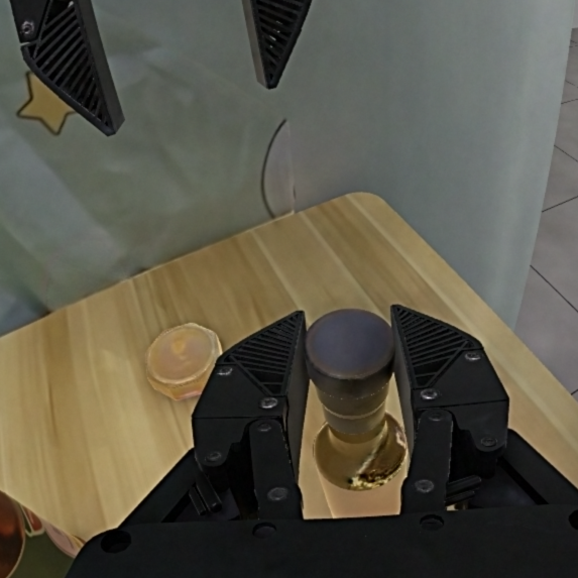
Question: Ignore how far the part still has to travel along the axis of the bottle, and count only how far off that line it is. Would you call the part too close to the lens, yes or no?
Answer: No

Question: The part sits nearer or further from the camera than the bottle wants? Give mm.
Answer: Further, 3.0 mm.

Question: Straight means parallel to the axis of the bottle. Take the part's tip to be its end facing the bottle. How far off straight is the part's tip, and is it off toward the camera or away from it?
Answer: 2°, toward the camera

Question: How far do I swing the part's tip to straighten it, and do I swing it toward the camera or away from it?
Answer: 2°, away from the camera

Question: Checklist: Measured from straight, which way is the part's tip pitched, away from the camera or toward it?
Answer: The tip is pitched 2° toward the camera.
